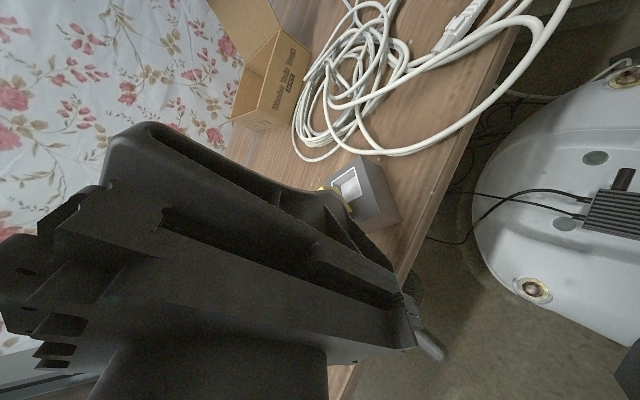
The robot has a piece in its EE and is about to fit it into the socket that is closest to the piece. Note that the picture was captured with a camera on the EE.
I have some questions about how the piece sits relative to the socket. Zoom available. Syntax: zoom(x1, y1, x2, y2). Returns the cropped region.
zoom(270, 140, 410, 280)
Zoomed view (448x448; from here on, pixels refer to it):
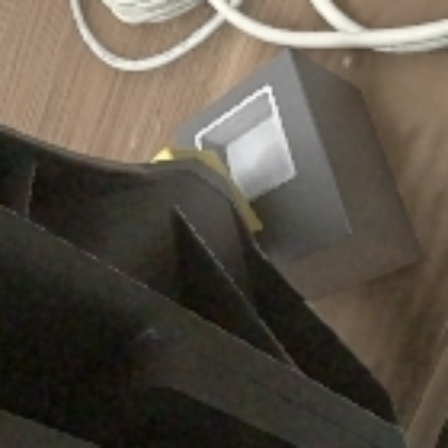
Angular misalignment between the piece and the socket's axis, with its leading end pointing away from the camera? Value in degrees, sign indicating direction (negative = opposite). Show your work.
Leading end at (204, 214)
10 mm back along its center line: (186, 216)
If it were straight, that would be at (178, 207)
The difference has a component of 8.8 px toward the camera
At about 2.65 px/mm, that's 8.8 / 2.65 = 3.3 mm
Its tail end leans asin(3.3 / 10) = 19° that way, so its leading end points away from the camera
Answer: +19
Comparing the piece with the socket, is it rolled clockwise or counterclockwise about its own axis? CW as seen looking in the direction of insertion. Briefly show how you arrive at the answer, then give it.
Across its leading end, its midline runs from (181, 176) to (229, 253)
Matched to the socket, that would run from (187, 172) to (223, 257)
So it's rolled about 9° counterclockwise
Answer: counterclockwise
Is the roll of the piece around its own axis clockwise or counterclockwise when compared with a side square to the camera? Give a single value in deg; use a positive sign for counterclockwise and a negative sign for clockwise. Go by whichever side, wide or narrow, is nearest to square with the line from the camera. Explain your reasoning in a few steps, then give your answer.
Across its leading end, its midline runs from (181, 176) to (229, 253)
Square to the camera, that would run from (199, 168) to (210, 260)
So it's rolled about 27° counterclockwise
Answer: +27
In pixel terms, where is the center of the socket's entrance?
(241, 153)
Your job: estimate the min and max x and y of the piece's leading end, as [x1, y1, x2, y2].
[150, 149, 265, 277]
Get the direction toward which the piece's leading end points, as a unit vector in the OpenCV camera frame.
[0.53, -0.03, 0.85]
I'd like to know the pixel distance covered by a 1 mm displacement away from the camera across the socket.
2.6
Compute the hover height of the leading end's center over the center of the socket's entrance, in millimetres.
7.6 mm
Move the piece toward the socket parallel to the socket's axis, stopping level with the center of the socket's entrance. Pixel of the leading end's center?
(223, 219)
